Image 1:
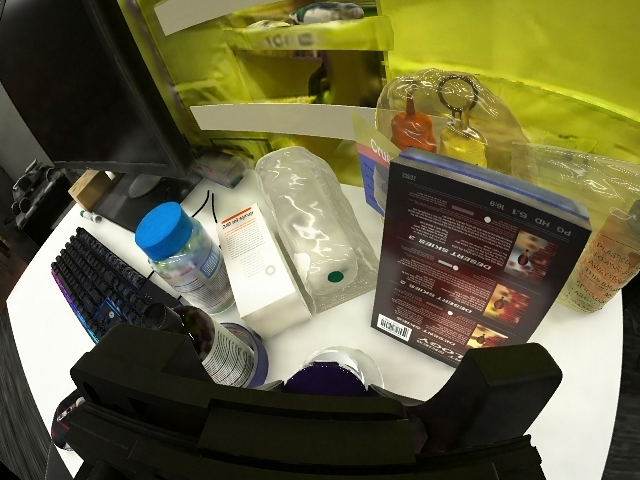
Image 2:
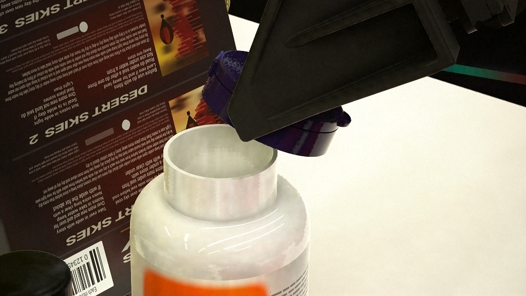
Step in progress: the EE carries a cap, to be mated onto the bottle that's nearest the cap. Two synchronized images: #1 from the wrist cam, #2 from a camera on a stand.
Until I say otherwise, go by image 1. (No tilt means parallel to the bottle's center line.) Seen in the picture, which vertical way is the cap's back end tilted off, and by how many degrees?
Down, 23°
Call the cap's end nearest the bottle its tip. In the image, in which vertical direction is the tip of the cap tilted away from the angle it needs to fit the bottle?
Up
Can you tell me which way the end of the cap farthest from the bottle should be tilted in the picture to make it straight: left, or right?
Left
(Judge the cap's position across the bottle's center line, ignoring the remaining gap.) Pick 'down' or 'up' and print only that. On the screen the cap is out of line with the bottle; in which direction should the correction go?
up
